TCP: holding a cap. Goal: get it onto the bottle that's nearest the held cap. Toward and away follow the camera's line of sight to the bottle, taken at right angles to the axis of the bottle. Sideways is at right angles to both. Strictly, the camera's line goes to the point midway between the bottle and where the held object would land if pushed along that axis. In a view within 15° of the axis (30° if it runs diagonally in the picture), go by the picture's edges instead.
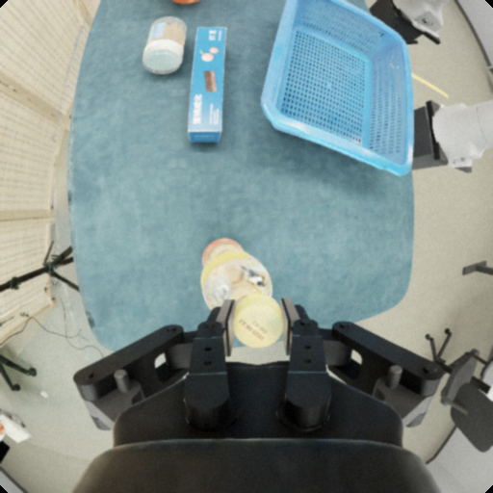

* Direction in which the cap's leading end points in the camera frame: [0.04, -0.15, 0.99]
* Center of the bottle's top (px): (246, 308)
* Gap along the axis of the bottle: 25.0 mm
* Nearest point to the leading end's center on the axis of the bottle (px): (253, 323)
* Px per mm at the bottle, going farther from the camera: 1.2
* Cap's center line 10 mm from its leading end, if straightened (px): (261, 322)
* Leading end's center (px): (258, 315)
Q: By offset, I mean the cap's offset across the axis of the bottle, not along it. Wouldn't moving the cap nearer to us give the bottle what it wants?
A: No
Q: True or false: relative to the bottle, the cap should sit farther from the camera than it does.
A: True
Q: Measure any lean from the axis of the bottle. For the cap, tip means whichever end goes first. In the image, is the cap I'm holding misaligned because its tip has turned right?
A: Yes
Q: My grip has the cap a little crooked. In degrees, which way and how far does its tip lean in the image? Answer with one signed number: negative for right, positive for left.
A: -12°
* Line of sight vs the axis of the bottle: 25 degrees
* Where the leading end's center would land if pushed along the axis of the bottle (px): (250, 302)
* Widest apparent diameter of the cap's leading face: 47 px
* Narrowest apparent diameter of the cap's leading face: 42 px
